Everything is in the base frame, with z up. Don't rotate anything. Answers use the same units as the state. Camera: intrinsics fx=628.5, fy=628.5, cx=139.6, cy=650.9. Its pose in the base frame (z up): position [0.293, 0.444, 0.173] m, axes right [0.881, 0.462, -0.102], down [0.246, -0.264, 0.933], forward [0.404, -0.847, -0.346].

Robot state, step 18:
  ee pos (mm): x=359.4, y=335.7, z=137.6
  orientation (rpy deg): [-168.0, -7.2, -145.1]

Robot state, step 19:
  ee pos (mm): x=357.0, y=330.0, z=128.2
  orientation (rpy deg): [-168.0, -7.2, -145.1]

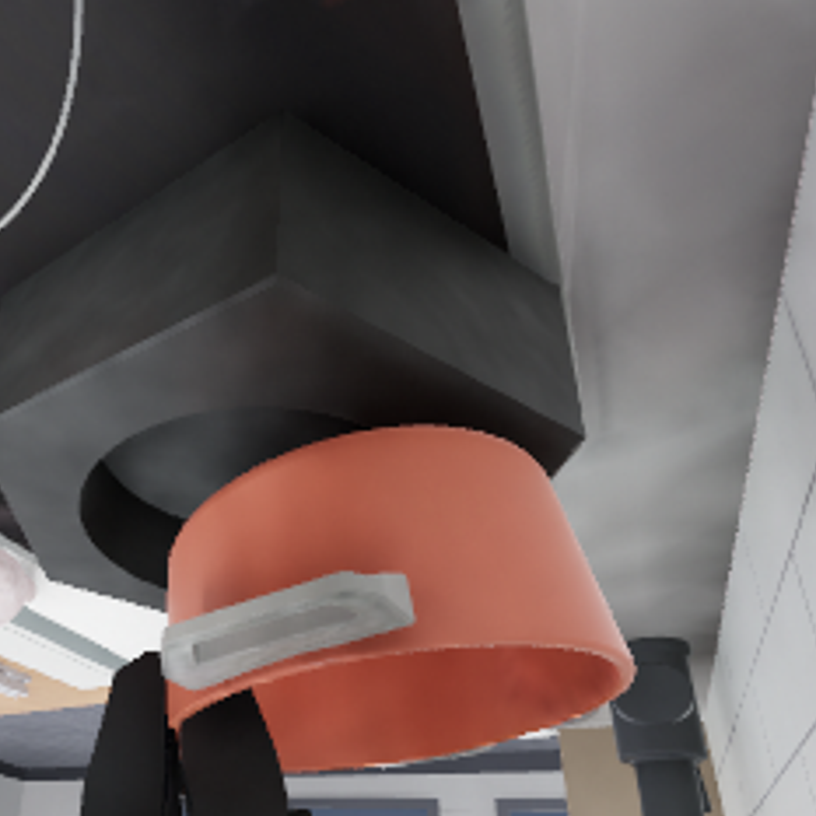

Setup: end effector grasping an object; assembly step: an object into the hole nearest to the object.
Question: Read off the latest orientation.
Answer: [-168.0, -7.2, -145.1]

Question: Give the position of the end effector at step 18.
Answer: x=359.4, y=335.7, z=137.6
